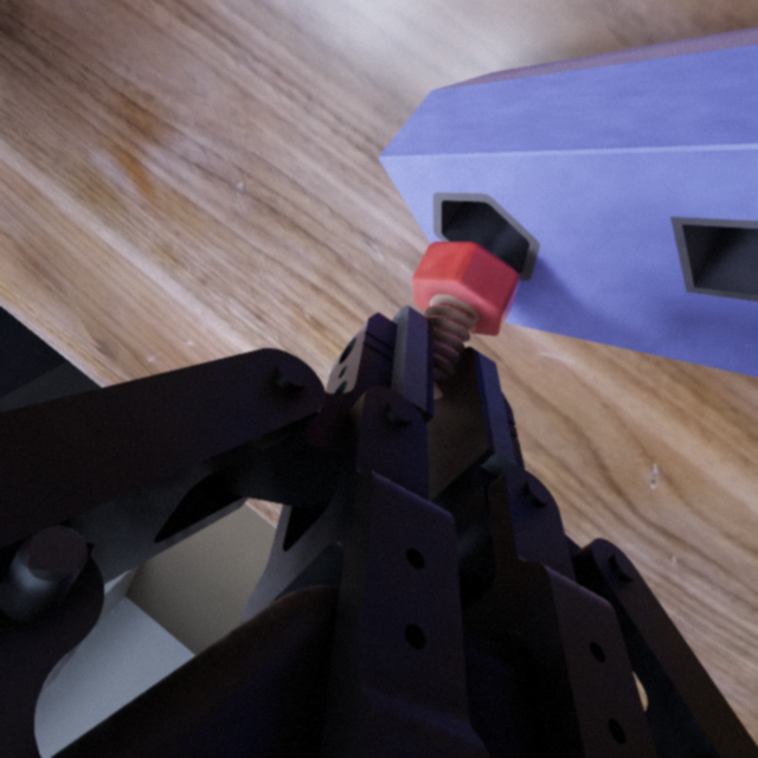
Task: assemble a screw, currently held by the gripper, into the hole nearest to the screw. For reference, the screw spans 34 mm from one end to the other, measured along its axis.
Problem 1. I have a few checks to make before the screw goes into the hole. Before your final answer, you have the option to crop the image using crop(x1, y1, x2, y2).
crop(380, 160, 630, 410)
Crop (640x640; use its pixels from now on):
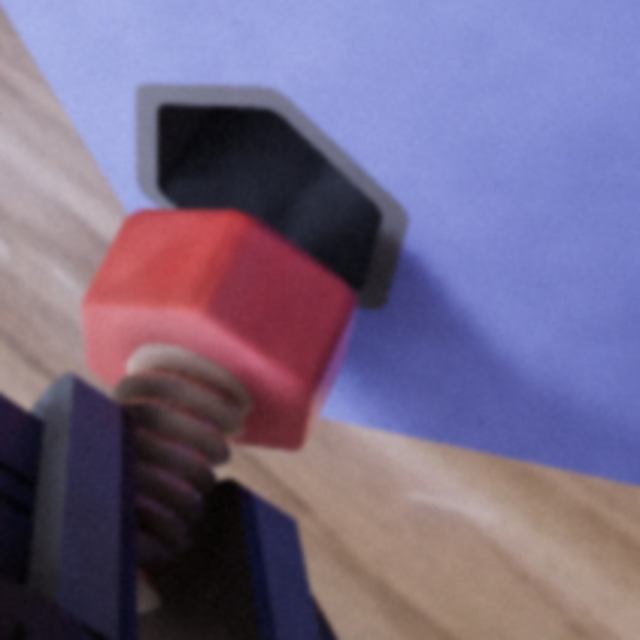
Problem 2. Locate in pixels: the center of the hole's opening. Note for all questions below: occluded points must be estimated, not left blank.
(262, 200)
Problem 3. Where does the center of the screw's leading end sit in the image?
(244, 275)
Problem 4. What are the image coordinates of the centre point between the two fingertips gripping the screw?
(110, 559)
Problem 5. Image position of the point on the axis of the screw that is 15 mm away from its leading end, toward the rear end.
(179, 409)
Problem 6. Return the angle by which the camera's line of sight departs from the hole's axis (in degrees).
59
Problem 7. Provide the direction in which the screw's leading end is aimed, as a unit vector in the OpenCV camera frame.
[0.44, -0.86, 0.26]
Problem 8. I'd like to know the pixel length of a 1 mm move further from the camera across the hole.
5.7
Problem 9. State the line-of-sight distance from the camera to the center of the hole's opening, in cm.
14.7 cm
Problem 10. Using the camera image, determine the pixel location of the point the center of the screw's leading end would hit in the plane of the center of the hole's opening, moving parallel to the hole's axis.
(286, 214)
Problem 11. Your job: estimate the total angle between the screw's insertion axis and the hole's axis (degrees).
8
